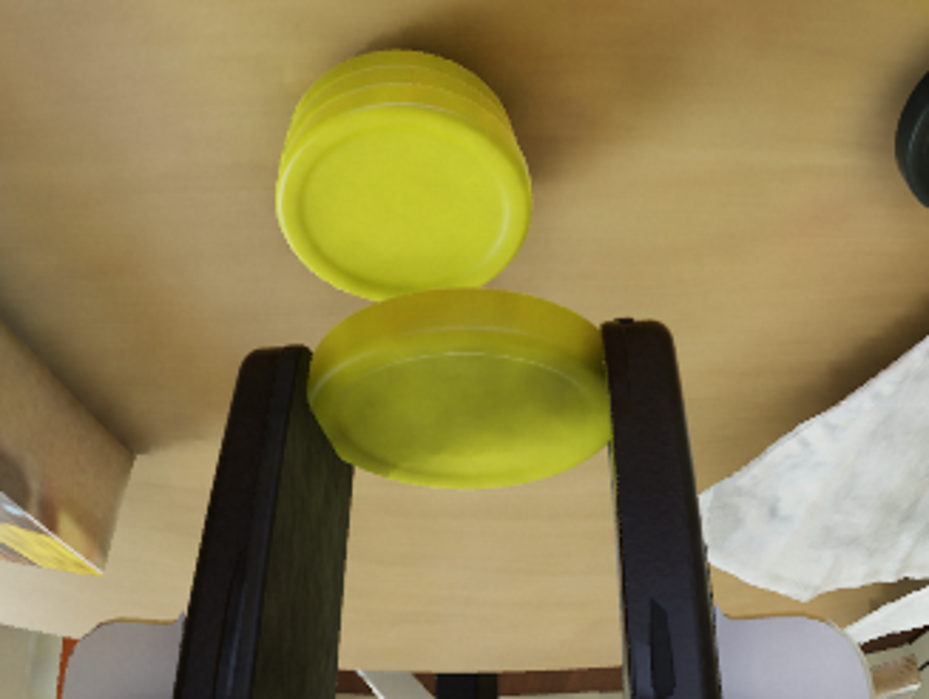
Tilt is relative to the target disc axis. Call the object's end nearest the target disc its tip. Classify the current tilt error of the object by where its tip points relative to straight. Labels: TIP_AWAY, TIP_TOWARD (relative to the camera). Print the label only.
TIP_TOWARD

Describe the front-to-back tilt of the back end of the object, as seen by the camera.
Leaning away from the camera

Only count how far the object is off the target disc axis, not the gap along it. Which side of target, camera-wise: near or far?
Far.

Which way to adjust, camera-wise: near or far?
Near.

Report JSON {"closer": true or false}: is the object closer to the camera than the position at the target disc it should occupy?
{"closer": false}

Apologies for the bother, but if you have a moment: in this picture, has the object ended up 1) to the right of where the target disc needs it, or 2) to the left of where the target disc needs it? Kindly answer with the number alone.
1

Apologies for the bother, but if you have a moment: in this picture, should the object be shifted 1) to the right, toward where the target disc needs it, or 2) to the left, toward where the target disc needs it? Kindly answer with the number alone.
2

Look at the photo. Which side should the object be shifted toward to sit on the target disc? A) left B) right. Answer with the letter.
A
